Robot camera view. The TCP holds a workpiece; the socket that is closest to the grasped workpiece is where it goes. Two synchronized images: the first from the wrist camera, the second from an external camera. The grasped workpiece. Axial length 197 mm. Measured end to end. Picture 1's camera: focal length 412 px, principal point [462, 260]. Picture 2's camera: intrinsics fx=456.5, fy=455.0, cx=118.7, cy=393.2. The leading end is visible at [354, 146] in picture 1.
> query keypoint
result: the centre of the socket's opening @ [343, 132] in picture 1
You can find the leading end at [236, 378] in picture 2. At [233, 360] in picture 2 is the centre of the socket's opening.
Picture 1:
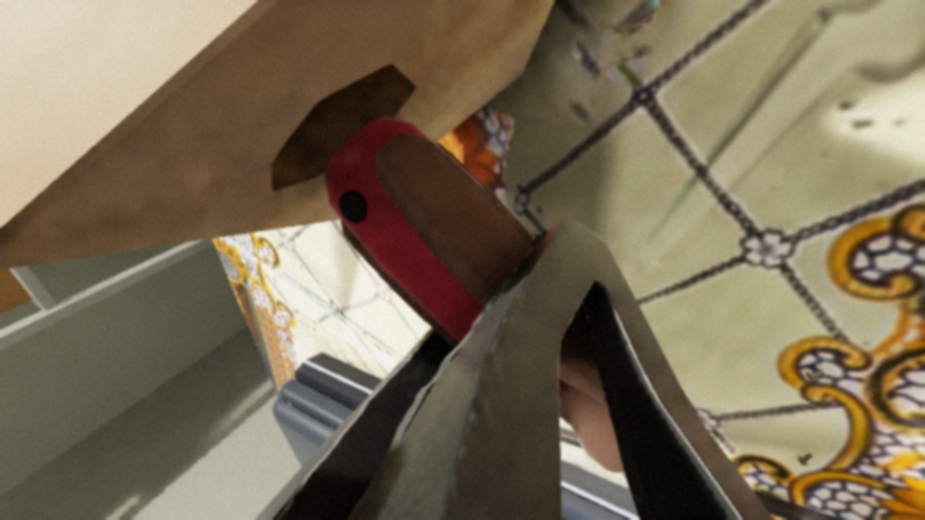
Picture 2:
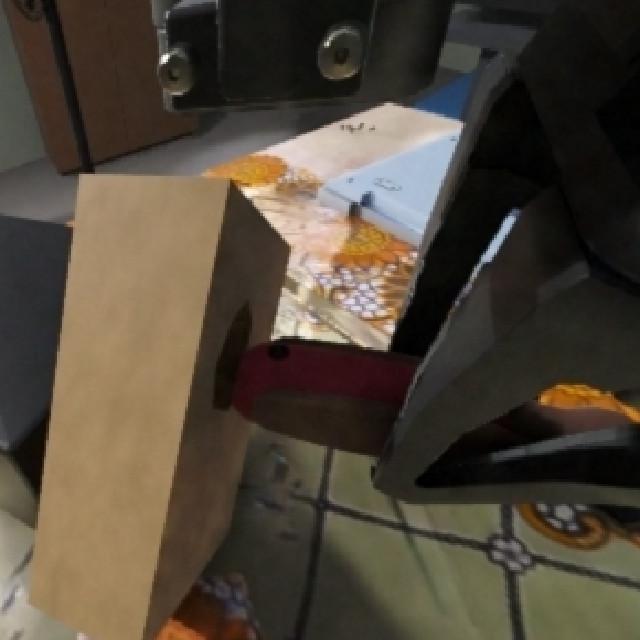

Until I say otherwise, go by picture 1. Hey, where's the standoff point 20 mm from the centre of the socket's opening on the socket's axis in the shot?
[408, 215]
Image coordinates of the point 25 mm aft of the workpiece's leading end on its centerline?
[439, 234]
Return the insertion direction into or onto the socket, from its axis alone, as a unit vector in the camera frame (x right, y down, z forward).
[-0.61, -0.79, -0.11]
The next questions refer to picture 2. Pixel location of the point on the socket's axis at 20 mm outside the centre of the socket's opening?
[303, 375]
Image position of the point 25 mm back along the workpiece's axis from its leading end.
[326, 396]
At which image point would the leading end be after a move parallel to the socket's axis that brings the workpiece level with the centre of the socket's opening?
[229, 377]
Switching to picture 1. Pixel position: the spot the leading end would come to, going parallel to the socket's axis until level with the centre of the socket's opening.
[348, 138]
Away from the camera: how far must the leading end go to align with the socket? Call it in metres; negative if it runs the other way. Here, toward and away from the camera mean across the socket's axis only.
-0.0051
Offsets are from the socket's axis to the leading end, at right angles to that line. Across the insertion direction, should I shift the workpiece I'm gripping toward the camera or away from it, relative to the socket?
I should shift it toward the camera.
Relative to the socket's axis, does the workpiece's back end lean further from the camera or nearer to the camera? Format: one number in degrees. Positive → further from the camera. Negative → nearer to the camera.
-2
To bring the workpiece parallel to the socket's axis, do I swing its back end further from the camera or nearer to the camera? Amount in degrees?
2° further
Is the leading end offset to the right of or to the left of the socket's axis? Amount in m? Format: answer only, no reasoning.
0.0000 m
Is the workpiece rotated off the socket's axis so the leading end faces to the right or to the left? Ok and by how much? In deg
6° left
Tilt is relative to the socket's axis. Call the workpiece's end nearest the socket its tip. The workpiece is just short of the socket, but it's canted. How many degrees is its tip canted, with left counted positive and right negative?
+6°
